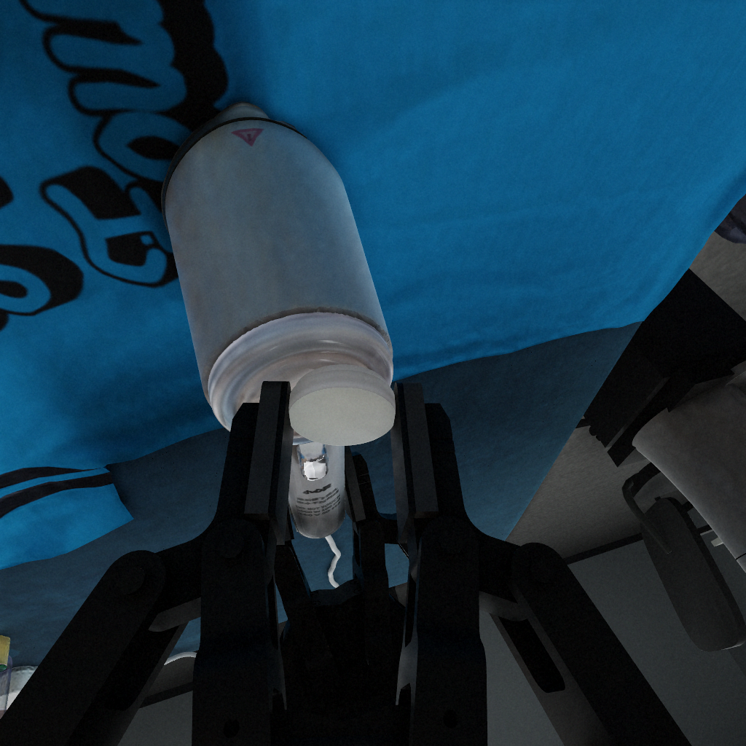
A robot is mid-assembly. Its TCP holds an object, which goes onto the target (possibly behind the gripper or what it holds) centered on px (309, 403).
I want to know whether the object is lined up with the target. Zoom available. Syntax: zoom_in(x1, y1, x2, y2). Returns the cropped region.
zoom_in(150, 180, 510, 540)
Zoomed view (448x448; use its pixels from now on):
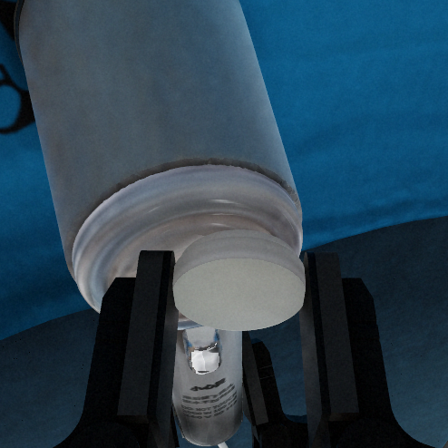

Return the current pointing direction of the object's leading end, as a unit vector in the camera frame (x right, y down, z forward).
[-0.04, -0.79, 0.62]

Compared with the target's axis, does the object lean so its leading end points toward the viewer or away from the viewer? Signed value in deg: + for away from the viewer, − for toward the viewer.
+2

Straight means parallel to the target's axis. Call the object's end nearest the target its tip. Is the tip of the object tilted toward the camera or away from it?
away

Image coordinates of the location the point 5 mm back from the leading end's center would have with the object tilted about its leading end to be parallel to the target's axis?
[245, 284]

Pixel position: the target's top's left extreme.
[117, 302]

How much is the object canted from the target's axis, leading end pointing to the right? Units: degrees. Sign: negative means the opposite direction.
+15

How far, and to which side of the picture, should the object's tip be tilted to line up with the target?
15° to the left

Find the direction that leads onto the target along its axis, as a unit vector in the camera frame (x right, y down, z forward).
[-0.29, -0.76, 0.58]

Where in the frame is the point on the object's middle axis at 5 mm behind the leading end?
[239, 285]

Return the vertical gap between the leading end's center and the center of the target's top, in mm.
4.6 mm

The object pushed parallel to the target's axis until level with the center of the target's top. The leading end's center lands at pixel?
[234, 251]

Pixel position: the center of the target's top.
[199, 278]

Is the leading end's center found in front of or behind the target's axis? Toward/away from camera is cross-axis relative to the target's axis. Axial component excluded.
in front

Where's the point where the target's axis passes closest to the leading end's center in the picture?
[203, 293]
